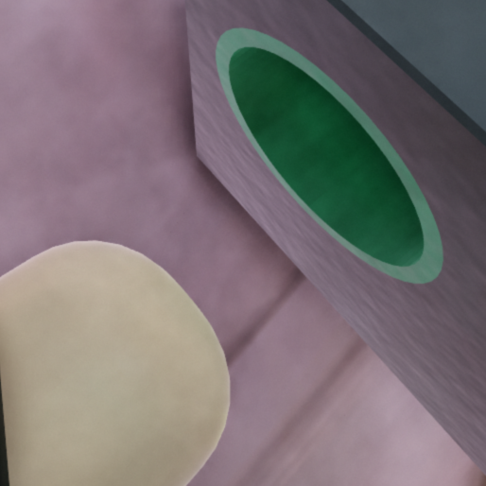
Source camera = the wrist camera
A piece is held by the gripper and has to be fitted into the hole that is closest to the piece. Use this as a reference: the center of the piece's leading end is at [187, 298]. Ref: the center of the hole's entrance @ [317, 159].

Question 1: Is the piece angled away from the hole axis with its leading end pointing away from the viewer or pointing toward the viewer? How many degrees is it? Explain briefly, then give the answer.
Leading end at [187, 298]
20 mm back along its center line: [59, 406]
If it were straight, that would be at [57, 403]
The difference has a component of 0.4 px toward the viewer
At about 1.13 px/mm, that's 0.4 / 1.13 = 0.4 mm
Its rear end leans asin(0.4 / 20) = 1° that way, so its leading end points away from the viewer
Final answer: Away, 1 degree

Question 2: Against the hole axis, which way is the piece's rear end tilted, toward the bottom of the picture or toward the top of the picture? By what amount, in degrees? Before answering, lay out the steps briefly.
Leading end at [187, 298]
20 mm back along its center line: [59, 406]
If it were straight, that would be at [57, 403]
The difference has a component of 3.2 px toward the bottom of the picture
At about 8.48 px/mm, that's 3.2 / 8.48 = 0.4 mm
Its rear end leans asin(0.4 / 20) = 1° that way, so its leading end points toward the top of the picture
Final answer: Down, 1 degree

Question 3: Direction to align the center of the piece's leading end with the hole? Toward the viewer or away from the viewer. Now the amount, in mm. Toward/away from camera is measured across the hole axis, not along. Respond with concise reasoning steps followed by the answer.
Leading end at [187, 298], hole at [317, 159]
Gap along the axis ≈ 23.5 mm
Pushed straight in, it lands at [330, 181]
Its miss has a component of 4.5 px away from the viewer
Scale that way ≈ 2.64 px/mm
Offset = 4.5 / 2.64 = 1.7 mm
Final answer: Toward, 1.7 mm
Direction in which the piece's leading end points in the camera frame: [0.77, -0.62, 0.14]
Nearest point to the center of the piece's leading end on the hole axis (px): [171, 277]
